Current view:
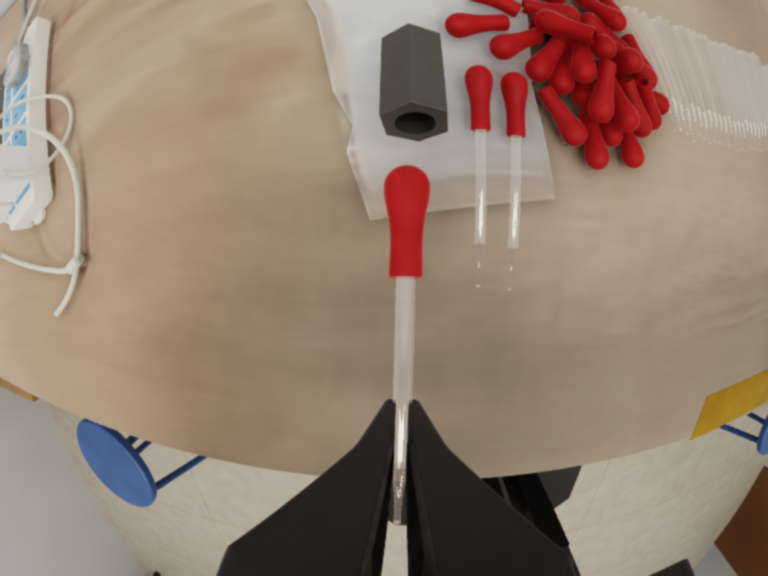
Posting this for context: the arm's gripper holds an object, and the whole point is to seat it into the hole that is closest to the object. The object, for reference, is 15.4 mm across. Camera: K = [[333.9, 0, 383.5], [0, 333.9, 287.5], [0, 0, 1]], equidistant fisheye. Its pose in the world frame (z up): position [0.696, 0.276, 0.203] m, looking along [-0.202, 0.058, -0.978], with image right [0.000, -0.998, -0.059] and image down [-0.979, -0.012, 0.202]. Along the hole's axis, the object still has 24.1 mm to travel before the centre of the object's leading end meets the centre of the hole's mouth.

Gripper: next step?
Move the object 3.1 mm right and 9.5 mm to the far side. Then guide it straight in.

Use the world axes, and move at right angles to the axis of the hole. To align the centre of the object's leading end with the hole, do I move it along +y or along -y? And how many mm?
3.3 mm -y

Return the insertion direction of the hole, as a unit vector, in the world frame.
[0.96, 0.00, -0.29]

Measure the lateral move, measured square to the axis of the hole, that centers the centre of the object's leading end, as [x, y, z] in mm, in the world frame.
[-2.7, -3.3, -9.1]

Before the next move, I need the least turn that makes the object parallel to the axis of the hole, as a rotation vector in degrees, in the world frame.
[0, 0, 1]

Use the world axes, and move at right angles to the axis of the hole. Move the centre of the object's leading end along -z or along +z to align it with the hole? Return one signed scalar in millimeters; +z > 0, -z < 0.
-9.1
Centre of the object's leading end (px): [407, 167]
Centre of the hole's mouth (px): [415, 123]
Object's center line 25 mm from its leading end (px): [406, 238]
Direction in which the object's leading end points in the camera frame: [0.03, -1.00, 0.09]
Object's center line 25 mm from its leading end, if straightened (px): [407, 238]
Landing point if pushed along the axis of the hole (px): [406, 109]
